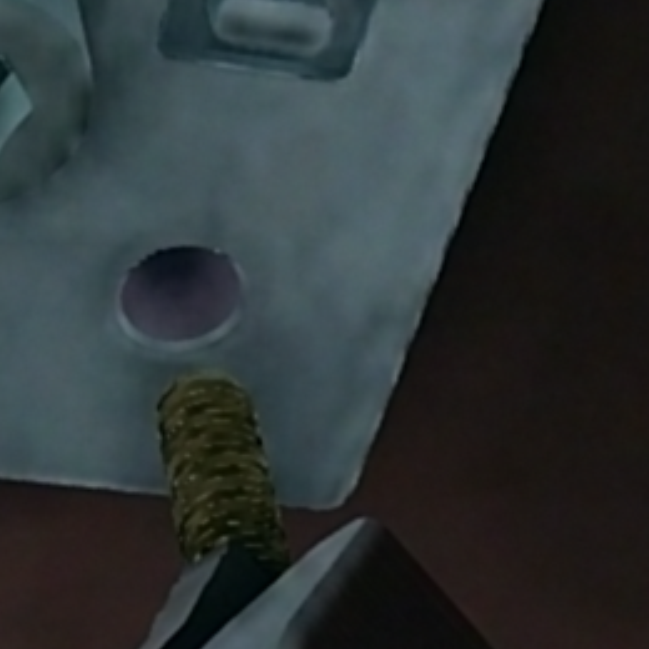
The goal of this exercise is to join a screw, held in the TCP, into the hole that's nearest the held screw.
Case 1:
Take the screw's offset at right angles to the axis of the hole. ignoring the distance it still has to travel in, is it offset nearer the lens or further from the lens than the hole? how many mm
nearer the lens, 4.0 mm
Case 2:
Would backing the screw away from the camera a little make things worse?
No
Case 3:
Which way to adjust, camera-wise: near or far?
Far.
